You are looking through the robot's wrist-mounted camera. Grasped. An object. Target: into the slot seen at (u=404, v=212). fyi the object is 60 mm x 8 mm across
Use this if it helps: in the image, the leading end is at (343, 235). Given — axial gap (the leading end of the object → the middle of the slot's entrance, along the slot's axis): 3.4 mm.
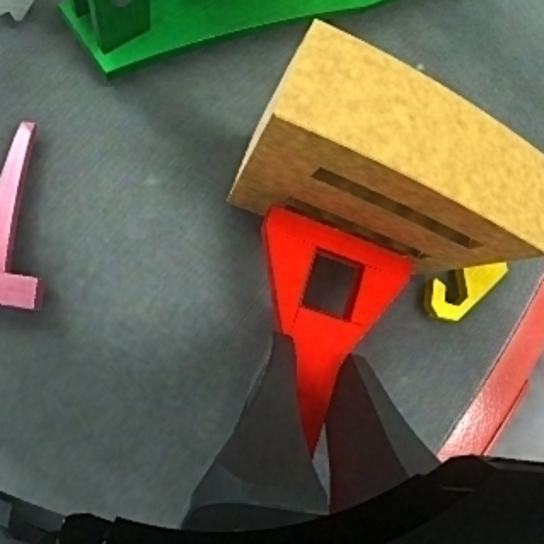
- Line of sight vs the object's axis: 73°
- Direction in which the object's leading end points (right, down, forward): [0.27, -0.95, 0.16]
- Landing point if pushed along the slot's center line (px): (346, 226)
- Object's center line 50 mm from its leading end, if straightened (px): (305, 364)

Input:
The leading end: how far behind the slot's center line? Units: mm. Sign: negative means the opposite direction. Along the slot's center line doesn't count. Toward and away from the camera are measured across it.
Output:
30.5

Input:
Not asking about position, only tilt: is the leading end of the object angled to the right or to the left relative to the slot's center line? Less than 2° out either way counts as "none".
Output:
none
